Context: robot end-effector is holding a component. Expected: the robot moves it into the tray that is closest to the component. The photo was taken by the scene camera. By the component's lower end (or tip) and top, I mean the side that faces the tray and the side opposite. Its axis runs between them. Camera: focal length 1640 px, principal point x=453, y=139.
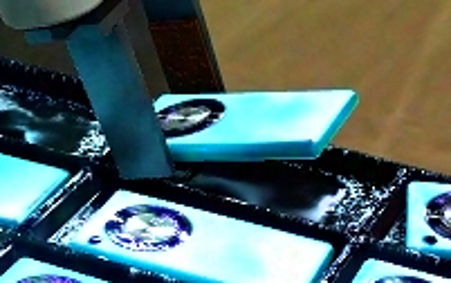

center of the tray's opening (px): x=255, y=164
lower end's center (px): x=236, y=131
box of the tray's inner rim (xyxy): [101, 103, 403, 233]
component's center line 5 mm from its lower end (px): x=234, y=121
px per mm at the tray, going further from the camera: 1.0
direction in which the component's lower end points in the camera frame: [0.19, 0.87, 0.46]
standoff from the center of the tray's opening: 20.1 mm
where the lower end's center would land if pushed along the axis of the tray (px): x=233, y=168
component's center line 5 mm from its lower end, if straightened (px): x=237, y=121
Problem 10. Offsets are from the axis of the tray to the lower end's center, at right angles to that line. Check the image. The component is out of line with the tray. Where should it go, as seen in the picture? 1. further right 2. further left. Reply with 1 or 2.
1
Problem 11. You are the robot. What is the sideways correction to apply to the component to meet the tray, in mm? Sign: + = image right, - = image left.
+10.2 mm
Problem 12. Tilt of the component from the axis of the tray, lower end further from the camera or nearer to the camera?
nearer
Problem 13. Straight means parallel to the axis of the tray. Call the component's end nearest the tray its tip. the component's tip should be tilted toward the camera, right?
no
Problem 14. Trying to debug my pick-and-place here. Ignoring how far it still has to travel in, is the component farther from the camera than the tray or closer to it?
Closer
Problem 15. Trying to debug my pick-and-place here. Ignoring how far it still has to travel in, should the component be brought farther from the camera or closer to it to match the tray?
Farther
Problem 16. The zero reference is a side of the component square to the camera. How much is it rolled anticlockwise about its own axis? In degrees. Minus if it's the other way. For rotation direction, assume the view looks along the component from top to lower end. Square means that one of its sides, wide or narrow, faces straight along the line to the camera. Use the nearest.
-32
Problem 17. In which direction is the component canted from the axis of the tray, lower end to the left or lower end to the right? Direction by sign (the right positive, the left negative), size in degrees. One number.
+18
